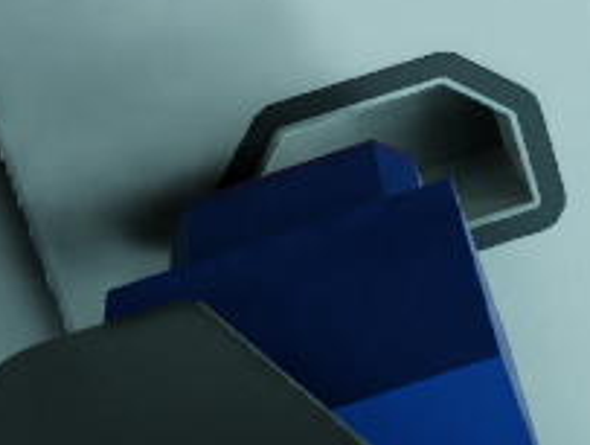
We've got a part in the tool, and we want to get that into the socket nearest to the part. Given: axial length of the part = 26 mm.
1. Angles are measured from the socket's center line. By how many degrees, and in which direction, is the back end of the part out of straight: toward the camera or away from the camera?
11°, away from the camera
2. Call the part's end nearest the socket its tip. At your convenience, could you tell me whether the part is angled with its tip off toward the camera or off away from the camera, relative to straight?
Toward
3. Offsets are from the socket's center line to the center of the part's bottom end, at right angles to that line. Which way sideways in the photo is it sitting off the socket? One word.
left
